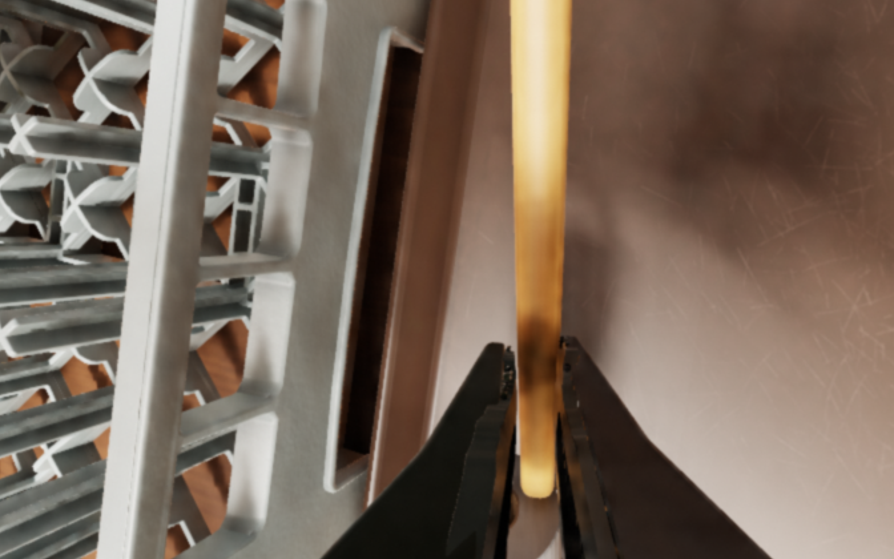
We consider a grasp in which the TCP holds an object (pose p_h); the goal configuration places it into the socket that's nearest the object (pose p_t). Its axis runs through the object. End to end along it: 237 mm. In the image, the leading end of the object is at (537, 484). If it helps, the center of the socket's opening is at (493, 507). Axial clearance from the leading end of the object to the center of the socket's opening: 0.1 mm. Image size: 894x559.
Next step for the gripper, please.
Move the object 9.4 mm left and 4.4 mm closer to the camera. Then push it straight in.
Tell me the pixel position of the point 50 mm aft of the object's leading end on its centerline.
(539, 298)
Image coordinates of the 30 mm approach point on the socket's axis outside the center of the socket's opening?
(484, 403)
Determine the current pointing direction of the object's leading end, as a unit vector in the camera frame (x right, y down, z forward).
[0.02, 0.86, 0.51]
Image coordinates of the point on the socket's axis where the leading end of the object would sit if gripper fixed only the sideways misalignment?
(493, 507)
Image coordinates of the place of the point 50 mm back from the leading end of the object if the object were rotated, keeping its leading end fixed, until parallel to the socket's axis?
(532, 294)
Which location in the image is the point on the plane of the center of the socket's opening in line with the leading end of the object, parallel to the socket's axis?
(537, 485)
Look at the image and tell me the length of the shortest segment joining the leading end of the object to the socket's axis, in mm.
10.4 mm
